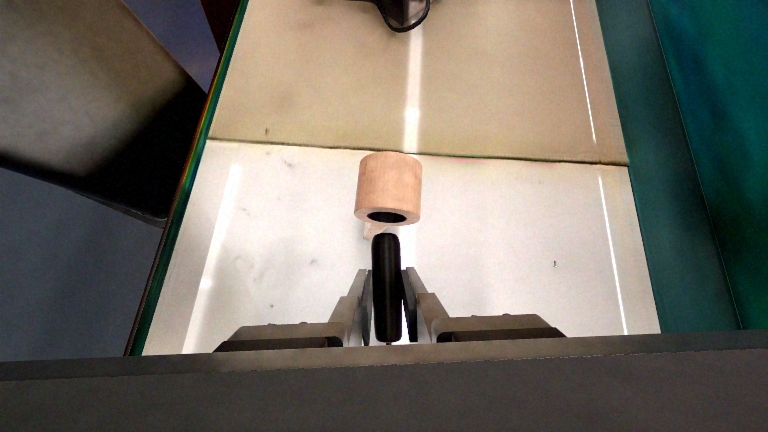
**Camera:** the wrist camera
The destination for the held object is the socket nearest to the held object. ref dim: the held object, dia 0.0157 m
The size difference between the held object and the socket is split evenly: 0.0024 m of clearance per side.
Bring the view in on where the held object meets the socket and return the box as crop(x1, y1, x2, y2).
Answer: crop(320, 150, 480, 310)
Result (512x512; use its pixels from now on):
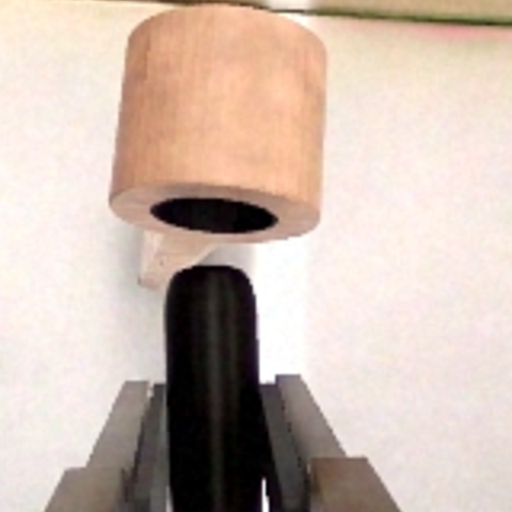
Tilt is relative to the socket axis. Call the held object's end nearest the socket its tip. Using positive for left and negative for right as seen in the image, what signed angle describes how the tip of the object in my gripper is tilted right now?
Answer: 6°
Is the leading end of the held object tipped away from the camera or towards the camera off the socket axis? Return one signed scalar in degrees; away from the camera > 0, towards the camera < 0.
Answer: -1
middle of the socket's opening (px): [213, 216]
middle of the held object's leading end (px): [209, 269]
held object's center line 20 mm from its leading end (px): [213, 389]
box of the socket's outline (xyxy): [154, 198, 273, 232]
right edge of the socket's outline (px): [273, 221]
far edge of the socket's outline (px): [212, 232]
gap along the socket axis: 9.4 mm
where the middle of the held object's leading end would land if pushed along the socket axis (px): [213, 216]
